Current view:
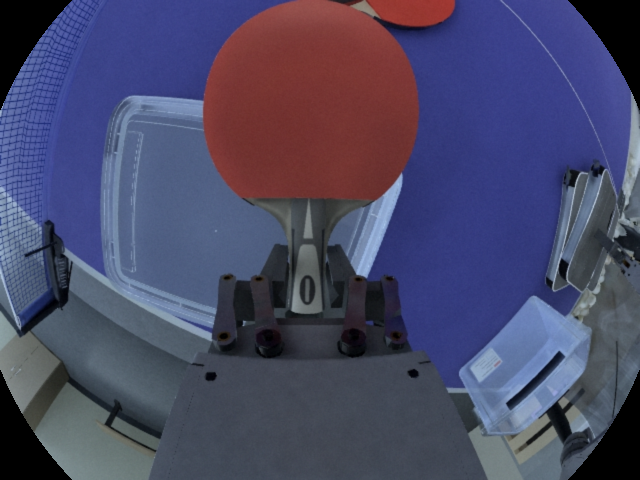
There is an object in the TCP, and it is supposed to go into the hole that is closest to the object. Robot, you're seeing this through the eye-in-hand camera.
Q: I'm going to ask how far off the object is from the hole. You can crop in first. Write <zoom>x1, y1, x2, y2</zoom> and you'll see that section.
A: <zoom>200, 160, 410, 370</zoom>
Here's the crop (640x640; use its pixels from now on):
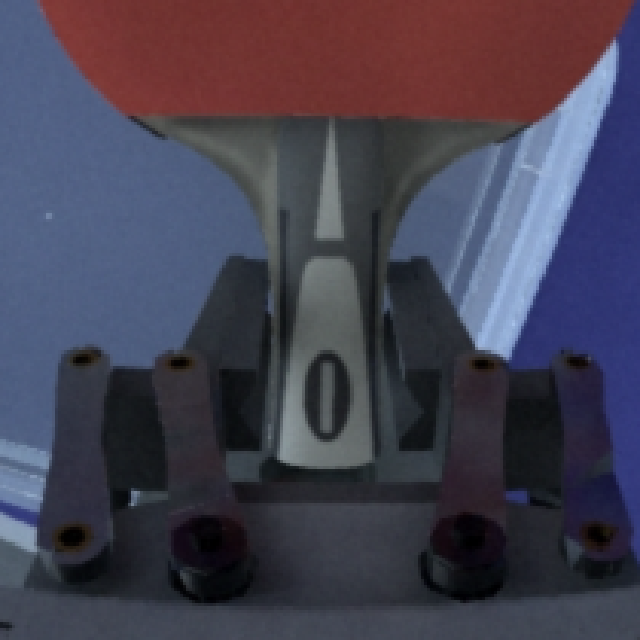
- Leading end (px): [326, 444]
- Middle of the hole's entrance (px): [317, 472]
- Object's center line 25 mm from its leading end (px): [326, 376]
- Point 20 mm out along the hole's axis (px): [317, 418]
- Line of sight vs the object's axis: 51°
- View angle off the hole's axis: 52°
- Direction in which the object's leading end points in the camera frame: [-0.04, 0.92, 0.40]
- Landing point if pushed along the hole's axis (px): [326, 469]
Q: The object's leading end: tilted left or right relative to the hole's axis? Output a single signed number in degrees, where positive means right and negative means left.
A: 0
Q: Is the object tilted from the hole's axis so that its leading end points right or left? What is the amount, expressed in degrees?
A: 0°
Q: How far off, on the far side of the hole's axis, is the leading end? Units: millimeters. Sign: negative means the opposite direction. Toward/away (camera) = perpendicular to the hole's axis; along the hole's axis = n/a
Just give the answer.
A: 1.5
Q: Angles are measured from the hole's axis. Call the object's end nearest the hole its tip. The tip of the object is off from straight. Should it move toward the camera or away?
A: toward
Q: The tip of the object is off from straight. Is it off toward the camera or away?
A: away
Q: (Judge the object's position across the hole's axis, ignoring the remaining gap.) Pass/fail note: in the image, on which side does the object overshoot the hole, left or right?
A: Right
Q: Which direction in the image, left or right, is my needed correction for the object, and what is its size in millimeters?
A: Left, 2.5 mm
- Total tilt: 4°
